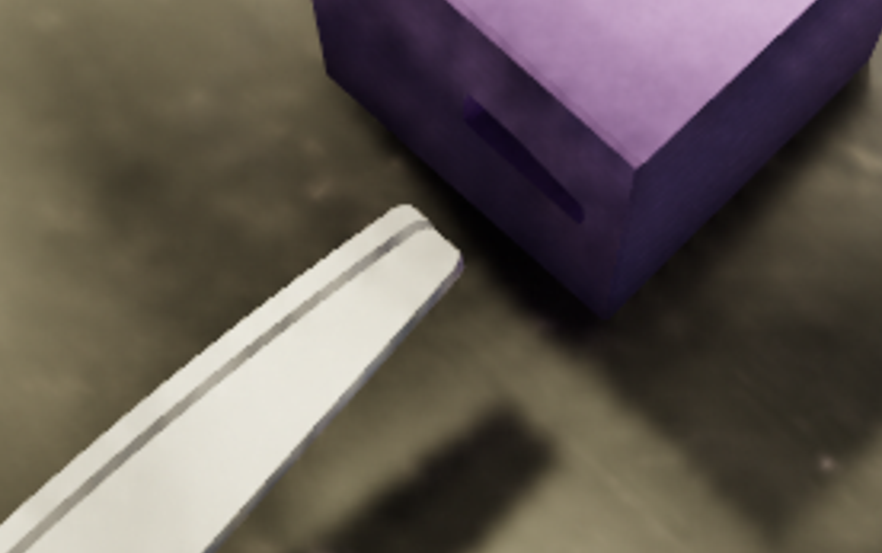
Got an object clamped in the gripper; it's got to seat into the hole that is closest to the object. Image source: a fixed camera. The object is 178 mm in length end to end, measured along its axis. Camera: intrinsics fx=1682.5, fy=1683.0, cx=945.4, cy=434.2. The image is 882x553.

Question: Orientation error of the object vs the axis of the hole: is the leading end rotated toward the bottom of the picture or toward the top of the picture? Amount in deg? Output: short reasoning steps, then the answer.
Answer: Leading end at (436, 232)
20 mm back along its center line: (247, 406)
If it were straight, that would be at (247, 404)
The difference has a component of 1.5 px toward the bottom of the picture
At about 13.56 px/mm, that's 1.5 / 13.56 = 0.1 mm
Its tail end leans asin(0.1 / 20) = 0° that way
Final answer: 0°

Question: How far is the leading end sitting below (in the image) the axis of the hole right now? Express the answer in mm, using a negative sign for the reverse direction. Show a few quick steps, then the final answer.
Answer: Leading end at (436, 232), hole at (523, 160)
Gap along the axis ≈ 9.5 mm
Pushed straight in, it lands at (518, 156)
Its miss has a component of 5.9 px toward the top of the picture
Scale that way ≈ 12.57 px/mm
Offset = 5.9 / 12.57 = 0.5 mm
Final answer: -0.5

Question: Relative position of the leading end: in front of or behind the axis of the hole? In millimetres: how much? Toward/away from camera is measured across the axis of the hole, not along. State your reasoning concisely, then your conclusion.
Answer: Leading end at (436, 232), hole at (523, 160)
Gap along the axis ≈ 9.5 mm
Pushed straight in, it lands at (518, 156)
Its miss has a component of 1.7 px away from the viewer
Scale that way ≈ 3.67 px/mm
Offset = 1.7 / 3.67 = 0.5 mm
Final answer: 0.5 mm behind

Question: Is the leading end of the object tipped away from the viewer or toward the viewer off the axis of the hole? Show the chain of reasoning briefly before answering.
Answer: If it were straight, the object would be seen about 76° from end-on
It's seen about 80° from end-on
Its tail end leans 80 - 76 = 4° away from the viewer, so its leading end points toward the viewer
Final answer: Toward

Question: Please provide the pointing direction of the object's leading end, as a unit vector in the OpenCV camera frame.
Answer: [0.64, -0.71, 0.29]

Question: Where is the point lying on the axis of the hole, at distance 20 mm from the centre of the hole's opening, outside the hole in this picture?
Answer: (344, 324)
